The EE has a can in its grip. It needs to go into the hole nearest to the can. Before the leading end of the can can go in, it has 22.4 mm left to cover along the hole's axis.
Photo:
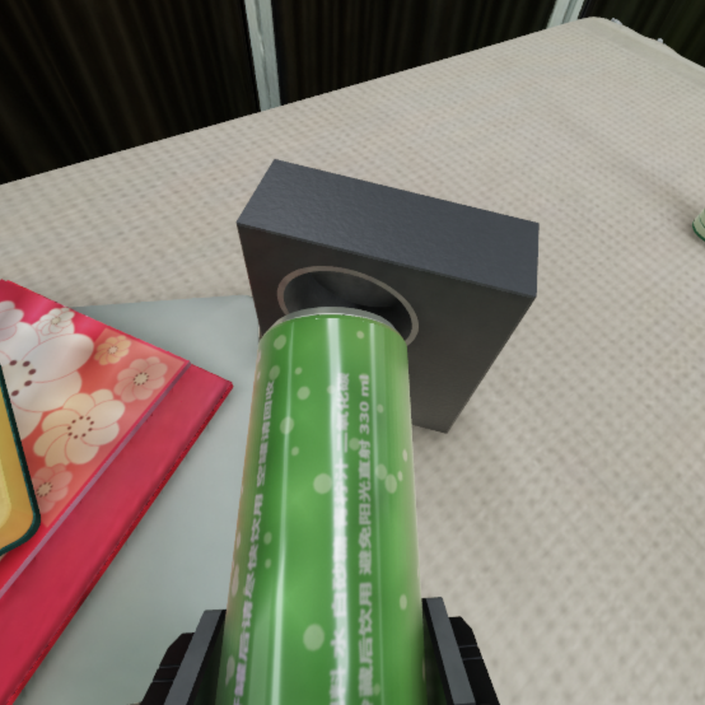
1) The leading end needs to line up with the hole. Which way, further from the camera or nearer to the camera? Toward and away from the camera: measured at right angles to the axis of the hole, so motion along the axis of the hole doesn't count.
further
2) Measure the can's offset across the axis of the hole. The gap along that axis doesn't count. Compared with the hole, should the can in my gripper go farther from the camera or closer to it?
It should go farther from the camera.
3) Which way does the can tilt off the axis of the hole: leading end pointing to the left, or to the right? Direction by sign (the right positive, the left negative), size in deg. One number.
-16
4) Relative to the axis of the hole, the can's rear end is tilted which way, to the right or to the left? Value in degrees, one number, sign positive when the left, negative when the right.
-16
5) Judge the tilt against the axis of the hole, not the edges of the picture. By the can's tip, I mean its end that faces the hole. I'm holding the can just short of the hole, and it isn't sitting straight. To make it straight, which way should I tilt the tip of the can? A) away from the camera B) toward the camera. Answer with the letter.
A
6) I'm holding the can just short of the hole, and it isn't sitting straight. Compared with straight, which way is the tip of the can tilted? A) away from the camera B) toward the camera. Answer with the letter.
B
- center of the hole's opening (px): (347, 315)
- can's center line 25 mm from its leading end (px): (332, 398)
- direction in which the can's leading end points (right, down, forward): [-0.03, -0.87, 0.50]
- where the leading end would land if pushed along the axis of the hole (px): (349, 290)
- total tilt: 16°
